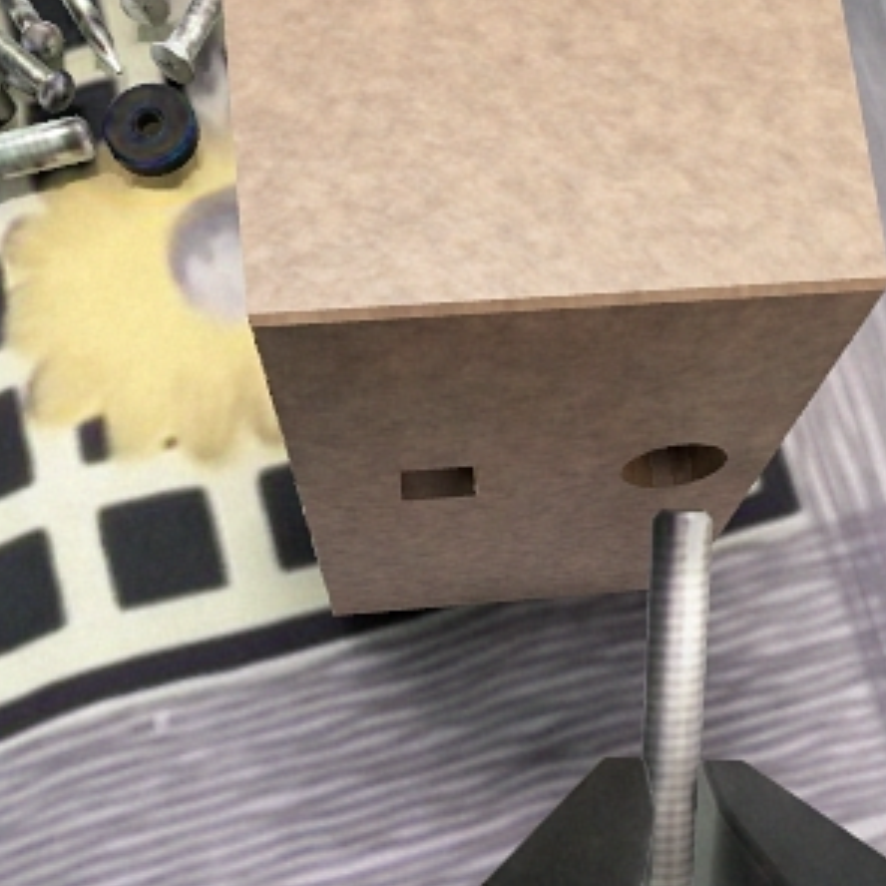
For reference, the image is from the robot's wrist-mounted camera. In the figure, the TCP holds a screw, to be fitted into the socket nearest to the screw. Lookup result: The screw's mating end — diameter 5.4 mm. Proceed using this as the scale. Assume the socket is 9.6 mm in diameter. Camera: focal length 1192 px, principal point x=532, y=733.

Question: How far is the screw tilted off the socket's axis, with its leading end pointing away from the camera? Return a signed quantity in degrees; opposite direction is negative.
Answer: -23

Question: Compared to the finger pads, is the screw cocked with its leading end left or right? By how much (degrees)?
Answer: 0°

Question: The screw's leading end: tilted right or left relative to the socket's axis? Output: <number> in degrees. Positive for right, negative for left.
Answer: 11
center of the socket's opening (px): x=673, y=466
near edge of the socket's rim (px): x=670, y=445
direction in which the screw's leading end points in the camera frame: [0.02, -0.97, -0.24]
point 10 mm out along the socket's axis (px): x=688, y=572
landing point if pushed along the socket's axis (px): x=676, y=466
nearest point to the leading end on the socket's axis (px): x=680, y=510
